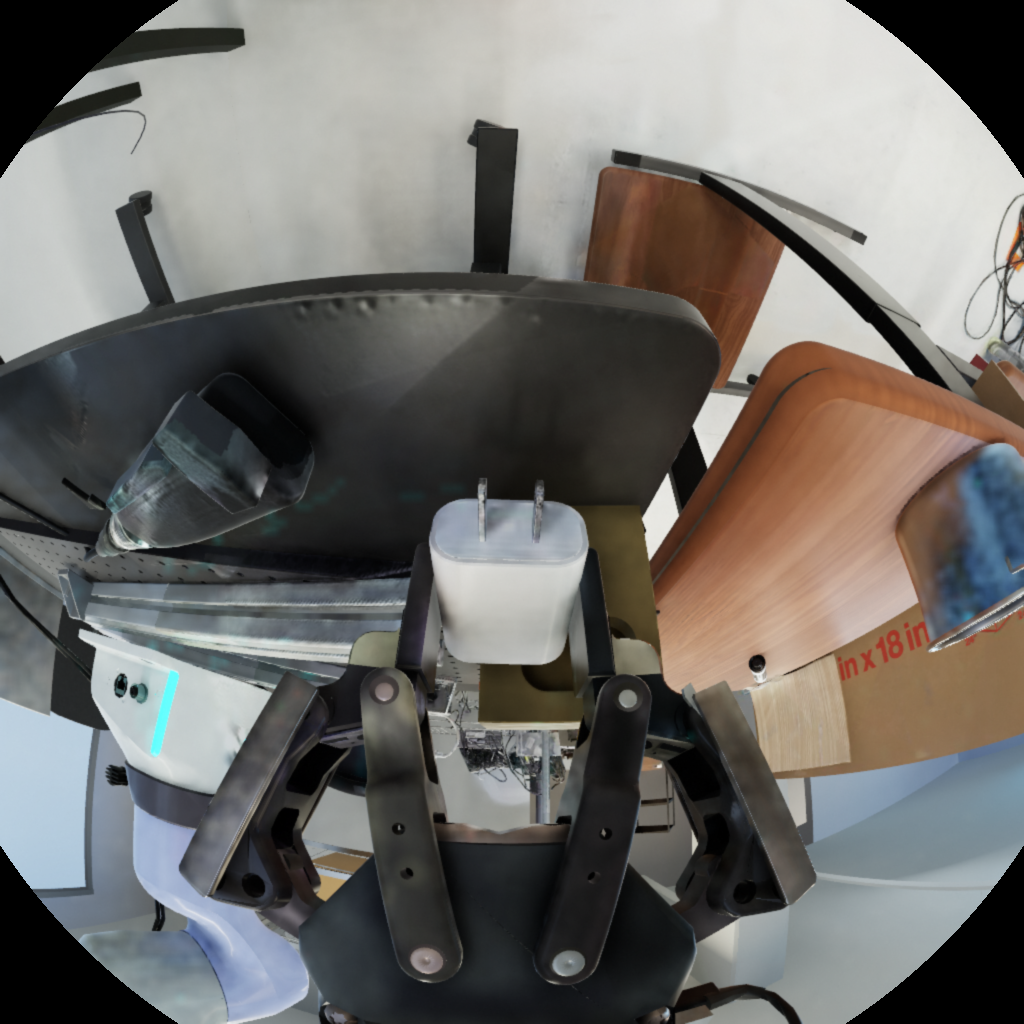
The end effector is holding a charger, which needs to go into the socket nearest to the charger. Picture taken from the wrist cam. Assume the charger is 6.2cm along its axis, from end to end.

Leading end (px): (505, 633)
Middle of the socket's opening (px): (580, 653)
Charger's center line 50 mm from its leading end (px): (509, 519)
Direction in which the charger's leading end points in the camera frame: [-0.03, 0.76, 0.65]
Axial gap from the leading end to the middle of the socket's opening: 17 mm
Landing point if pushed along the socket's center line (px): (507, 647)
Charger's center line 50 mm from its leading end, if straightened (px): (492, 566)
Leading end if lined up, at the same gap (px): (585, 640)
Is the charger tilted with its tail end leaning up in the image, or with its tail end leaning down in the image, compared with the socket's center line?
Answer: Up
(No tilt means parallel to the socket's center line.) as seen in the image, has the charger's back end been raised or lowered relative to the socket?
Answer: it's been raised.
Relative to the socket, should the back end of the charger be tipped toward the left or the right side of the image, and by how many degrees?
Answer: Toward the left side, 4.2 degrees
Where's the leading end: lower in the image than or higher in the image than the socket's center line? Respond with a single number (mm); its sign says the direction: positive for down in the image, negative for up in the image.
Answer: -3
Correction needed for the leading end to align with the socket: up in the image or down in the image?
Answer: Down
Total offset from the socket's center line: 26 mm
